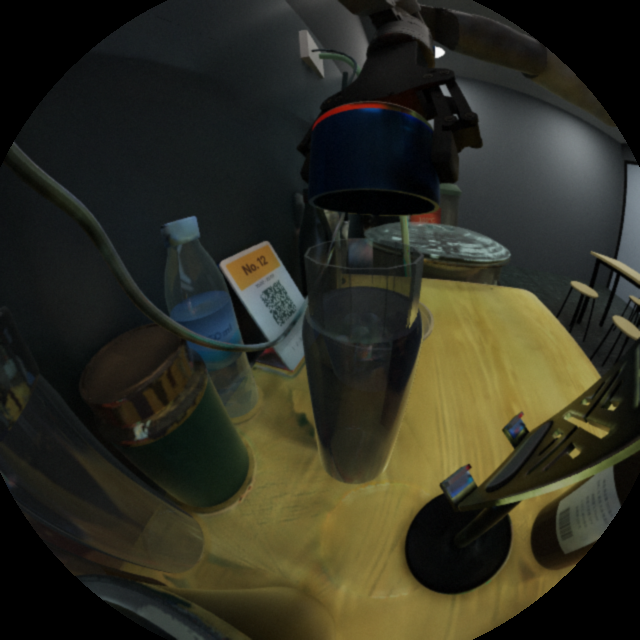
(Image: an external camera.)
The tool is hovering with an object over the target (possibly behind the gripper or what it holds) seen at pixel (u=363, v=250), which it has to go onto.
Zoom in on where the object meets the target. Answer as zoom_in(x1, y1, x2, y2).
zoom_in(270, 70, 510, 310)
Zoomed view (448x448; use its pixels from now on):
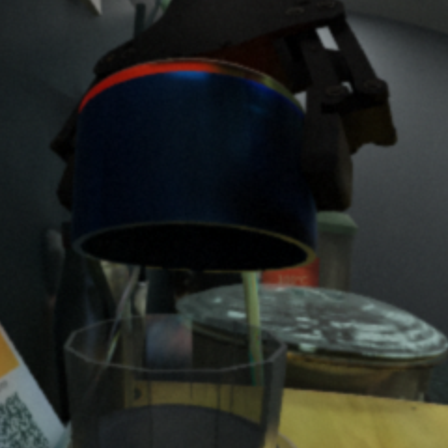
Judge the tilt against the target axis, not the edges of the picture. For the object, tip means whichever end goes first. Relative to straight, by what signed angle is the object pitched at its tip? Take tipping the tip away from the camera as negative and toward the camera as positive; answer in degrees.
+16°
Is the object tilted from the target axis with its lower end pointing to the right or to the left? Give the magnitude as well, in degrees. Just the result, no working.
left, 2°
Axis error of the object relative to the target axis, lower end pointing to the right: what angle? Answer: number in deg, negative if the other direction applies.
-2
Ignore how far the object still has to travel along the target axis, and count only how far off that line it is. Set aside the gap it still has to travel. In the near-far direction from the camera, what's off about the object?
It's too far from the camera.
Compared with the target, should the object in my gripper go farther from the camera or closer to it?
It should go closer to the camera.
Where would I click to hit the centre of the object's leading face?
x=194, y=252
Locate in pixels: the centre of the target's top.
x=175, y=336
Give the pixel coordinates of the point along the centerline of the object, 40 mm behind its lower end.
x=192, y=117
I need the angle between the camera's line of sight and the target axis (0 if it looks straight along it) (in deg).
75°
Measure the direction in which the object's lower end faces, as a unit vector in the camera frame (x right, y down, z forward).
[-0.02, 0.96, 0.27]
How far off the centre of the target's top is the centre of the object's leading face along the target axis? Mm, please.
21.0 mm
